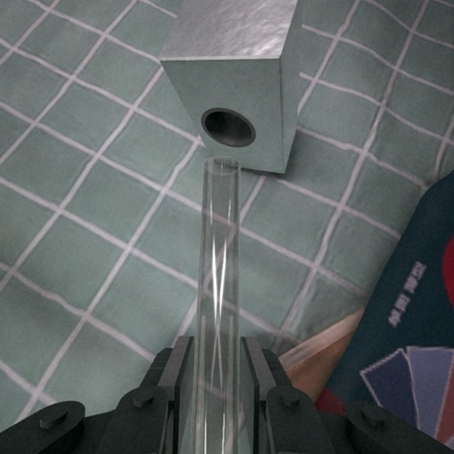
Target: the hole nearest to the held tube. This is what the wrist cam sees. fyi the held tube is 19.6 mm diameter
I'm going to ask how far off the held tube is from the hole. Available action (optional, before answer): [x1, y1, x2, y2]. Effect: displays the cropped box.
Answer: [80, 110, 320, 350]
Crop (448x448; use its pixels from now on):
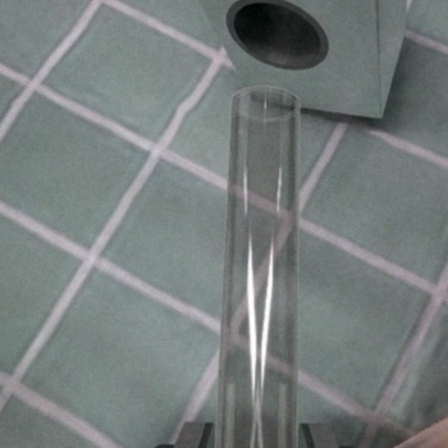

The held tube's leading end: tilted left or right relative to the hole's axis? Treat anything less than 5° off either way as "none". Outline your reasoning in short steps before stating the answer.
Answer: Leading end at (265, 103)
50 mm back along its center line: (260, 286)
If it were straight, that would be at (206, 277)
The difference has a component of 53.6 px right
At about 4.0 px/mm, that's 53.6 / 4.0 = 13.4 mm
Its rear end leans asin(13.4 / 50) = 16° that way, so its leading end points left
=> Left

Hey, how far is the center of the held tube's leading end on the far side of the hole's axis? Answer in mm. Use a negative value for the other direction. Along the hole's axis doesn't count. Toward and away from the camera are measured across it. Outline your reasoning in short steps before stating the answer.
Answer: Leading end at (265, 103), hole at (276, 37)
Gap along the axis ≈ 11.8 mm
Pushed straight in, it lands at (277, 66)
Its miss has a component of 27.2 px farther from the camera
Scale that way ≈ 2.16 px/mm
Offset = 27.2 / 2.16 = 12.6 mm
=> 12.6

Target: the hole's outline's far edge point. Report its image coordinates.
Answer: (269, 60)

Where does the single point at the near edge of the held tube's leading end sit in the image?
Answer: (271, 85)

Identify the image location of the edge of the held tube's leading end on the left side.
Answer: (229, 99)

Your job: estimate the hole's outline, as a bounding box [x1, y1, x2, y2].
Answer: [233, 2, 320, 65]

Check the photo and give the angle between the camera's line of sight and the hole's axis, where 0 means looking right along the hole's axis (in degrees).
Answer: 56°

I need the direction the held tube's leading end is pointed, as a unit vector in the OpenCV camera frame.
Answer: [0.02, -0.97, 0.22]
